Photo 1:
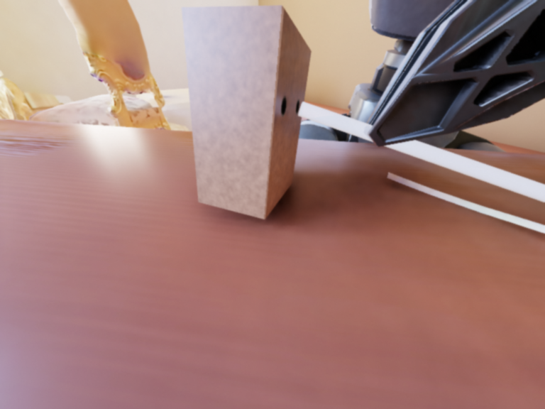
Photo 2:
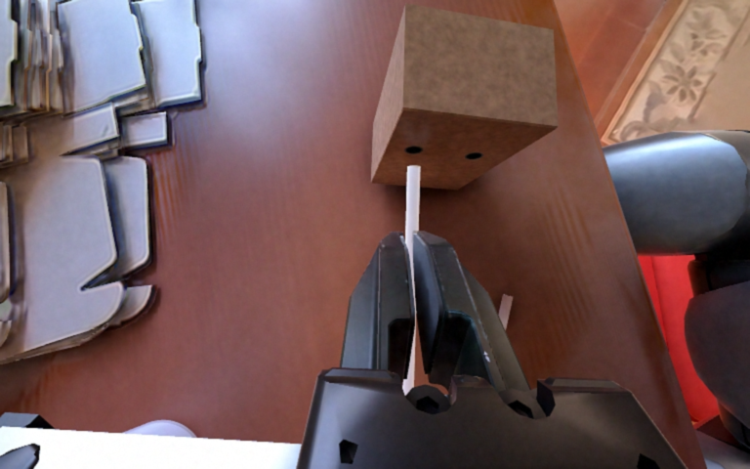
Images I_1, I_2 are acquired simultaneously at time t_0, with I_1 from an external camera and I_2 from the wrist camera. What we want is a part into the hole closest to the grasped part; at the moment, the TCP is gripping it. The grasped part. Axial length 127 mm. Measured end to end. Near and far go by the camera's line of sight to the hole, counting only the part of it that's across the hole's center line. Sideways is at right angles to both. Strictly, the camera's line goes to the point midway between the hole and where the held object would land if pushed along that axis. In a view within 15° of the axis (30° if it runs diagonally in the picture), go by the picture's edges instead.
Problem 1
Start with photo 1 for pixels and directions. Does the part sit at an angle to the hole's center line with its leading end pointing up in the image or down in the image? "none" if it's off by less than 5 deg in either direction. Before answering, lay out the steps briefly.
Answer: Leading end at (300, 108)
50 mm back along its center line: (430, 153)
If it were straight, that would be at (450, 125)
The difference has a component of 32.6 px down in the image
At about 3.3 px/mm, that's 32.6 / 3.3 = 9.9 mm
Its back end leans asin(9.9 / 50) = 11° that way, so its leading end points up in the image
Answer: Up

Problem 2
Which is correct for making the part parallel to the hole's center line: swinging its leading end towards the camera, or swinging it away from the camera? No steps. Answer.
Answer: Away
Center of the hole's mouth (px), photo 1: (283, 106)
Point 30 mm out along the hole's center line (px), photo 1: (364, 115)
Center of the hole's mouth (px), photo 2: (413, 150)
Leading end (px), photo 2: (413, 166)
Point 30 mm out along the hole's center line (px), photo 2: (412, 224)
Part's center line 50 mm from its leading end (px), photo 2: (410, 290)
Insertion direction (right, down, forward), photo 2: [0.04, -0.99, 0.12]
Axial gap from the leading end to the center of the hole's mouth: 6.8 mm
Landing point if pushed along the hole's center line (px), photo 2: (414, 150)
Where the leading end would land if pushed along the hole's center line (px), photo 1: (284, 106)
